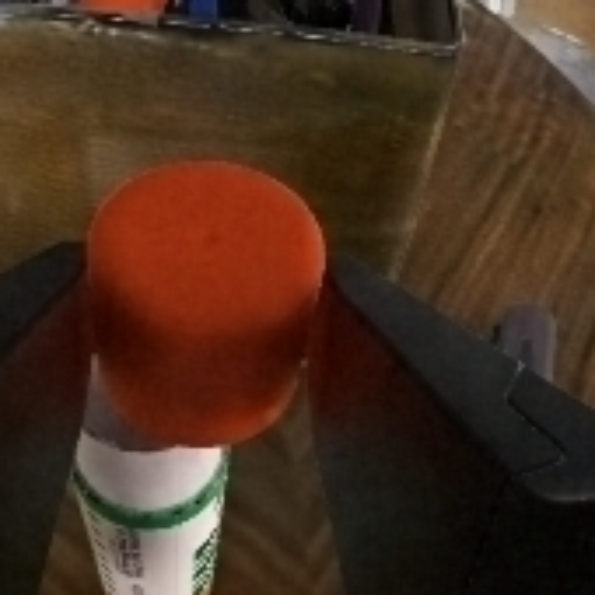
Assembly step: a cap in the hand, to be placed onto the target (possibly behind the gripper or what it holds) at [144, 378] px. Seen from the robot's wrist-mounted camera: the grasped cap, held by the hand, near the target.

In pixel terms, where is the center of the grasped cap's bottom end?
x=198, y=359
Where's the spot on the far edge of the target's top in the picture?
x=145, y=310
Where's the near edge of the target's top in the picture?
x=143, y=453
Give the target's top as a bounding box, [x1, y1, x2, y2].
[61, 311, 227, 453]
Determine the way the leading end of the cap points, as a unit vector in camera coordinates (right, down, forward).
[-0.06, 0.60, 0.80]
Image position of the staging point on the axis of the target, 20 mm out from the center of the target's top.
x=139, y=287
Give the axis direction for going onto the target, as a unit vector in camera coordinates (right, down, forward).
[-0.05, 0.59, 0.80]
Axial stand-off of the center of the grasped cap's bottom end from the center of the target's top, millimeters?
8 mm
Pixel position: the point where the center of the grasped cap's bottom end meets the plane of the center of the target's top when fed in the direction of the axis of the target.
x=197, y=391
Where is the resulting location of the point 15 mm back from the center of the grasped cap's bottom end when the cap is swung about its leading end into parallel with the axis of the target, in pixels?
x=202, y=285
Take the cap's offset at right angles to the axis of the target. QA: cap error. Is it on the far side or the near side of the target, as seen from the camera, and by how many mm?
Near side, 2 mm
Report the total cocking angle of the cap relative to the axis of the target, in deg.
1°
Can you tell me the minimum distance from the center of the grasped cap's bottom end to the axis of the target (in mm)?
8 mm
